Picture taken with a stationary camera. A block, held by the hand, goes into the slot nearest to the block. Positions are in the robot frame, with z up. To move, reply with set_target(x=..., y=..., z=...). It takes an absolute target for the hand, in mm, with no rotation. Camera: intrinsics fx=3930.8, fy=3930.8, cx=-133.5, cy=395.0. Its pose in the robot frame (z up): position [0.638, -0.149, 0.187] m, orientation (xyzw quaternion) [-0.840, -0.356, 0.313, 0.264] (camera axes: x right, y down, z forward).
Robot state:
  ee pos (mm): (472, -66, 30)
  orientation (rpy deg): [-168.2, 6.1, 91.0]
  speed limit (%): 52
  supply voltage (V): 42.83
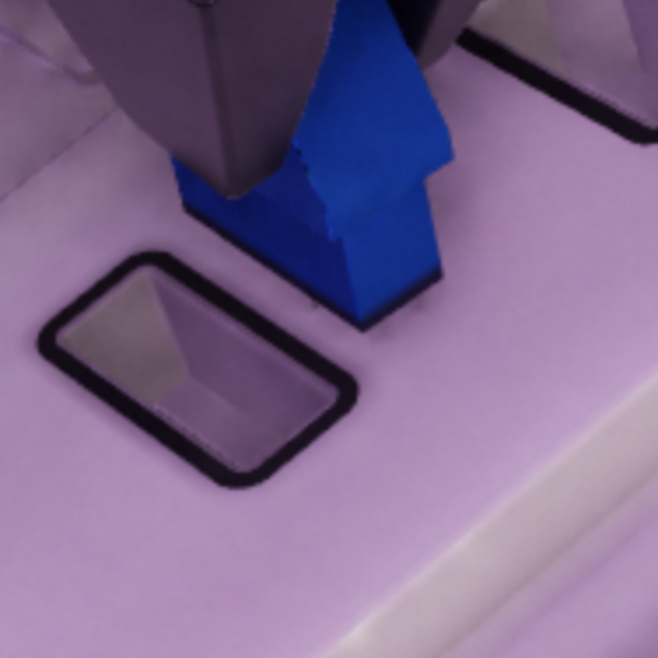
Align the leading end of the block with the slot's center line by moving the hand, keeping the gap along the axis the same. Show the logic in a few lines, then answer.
Now at (472, -66, 30)
Move by (-1, -10, 0)
x: 472 - 1 = 471
y: -66 - 10 = -76
z: 30 + 0 = 30
Answer: set_target(x=471, y=-76, z=30)
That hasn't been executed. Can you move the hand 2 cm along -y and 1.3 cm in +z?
set_target(x=472, y=-86, z=43)
